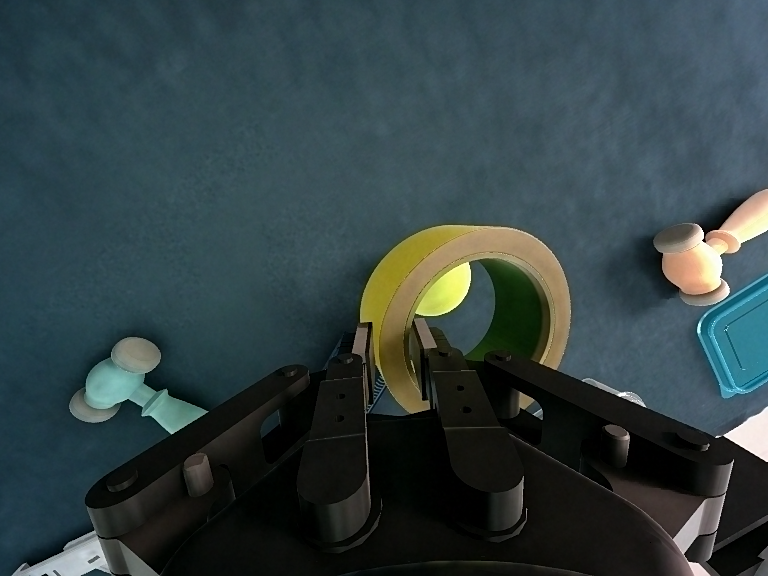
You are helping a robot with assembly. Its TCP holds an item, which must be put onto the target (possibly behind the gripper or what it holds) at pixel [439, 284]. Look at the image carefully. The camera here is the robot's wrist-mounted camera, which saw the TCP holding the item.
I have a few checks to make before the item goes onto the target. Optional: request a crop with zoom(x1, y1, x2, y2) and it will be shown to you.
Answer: zoom(350, 220, 600, 470)
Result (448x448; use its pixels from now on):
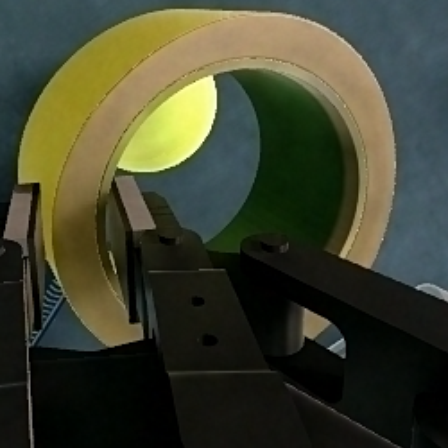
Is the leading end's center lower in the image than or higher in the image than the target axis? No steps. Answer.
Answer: Lower
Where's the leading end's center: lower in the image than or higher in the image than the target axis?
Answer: Lower
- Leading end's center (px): (164, 158)
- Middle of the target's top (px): (159, 115)
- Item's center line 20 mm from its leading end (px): (190, 175)
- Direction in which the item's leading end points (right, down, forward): [-0.24, -0.20, 0.95]
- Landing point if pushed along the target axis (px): (144, 136)
